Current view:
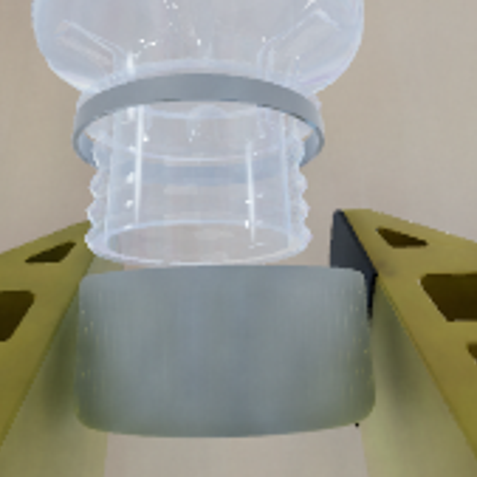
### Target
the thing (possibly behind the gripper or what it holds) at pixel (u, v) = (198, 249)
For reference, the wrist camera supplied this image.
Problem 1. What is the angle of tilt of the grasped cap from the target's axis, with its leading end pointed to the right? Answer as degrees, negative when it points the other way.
0

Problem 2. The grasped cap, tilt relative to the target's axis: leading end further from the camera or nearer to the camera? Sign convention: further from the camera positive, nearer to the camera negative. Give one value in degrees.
-4

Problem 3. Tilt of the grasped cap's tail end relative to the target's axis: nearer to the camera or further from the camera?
Further
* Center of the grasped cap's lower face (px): (222, 278)
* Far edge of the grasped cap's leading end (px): (220, 288)
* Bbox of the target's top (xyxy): [83, 221, 311, 268]
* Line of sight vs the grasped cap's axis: 86°
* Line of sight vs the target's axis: 79°
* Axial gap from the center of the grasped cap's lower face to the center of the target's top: 3.5 mm
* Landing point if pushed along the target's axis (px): (222, 249)
